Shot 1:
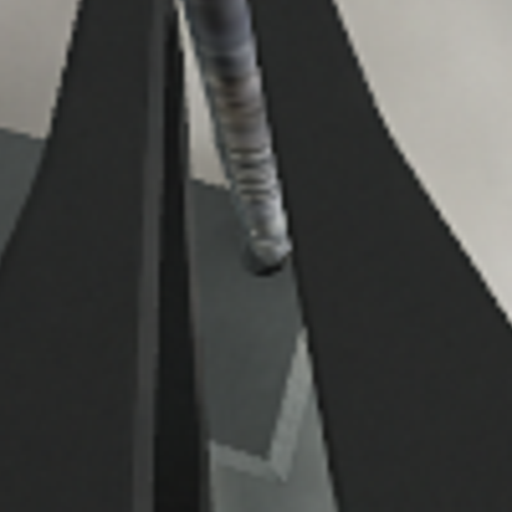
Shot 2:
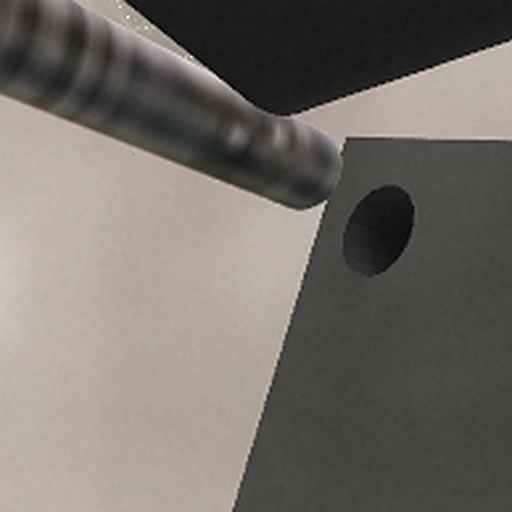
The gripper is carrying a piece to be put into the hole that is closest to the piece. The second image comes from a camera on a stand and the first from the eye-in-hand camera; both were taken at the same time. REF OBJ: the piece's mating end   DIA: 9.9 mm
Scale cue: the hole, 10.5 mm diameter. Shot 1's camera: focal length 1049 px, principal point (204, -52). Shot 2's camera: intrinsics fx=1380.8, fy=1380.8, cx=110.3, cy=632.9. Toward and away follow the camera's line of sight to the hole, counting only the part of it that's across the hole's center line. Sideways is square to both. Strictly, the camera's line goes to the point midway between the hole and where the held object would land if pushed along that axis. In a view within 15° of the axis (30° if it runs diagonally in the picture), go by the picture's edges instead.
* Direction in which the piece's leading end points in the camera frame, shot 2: [0.80, 0.13, 0.58]
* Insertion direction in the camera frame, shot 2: [0.78, 0.13, 0.61]
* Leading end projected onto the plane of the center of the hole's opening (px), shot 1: (275, 255)
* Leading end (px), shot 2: (319, 176)

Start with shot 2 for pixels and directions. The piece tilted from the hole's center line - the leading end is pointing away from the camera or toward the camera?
Toward

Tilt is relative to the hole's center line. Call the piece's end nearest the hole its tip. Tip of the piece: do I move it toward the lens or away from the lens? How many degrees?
Away from the lens, 2°
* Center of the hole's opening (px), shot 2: (377, 231)
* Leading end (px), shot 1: (271, 238)
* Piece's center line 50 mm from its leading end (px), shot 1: (247, 124)
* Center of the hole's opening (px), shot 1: (263, 249)

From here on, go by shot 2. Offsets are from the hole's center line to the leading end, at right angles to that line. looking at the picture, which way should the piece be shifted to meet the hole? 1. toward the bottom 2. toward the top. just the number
1

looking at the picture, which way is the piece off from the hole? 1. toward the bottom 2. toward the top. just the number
2
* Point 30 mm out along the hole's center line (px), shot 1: (249, 200)
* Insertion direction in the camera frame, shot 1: [0.13, 0.52, 0.84]
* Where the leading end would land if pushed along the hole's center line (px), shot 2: (387, 209)
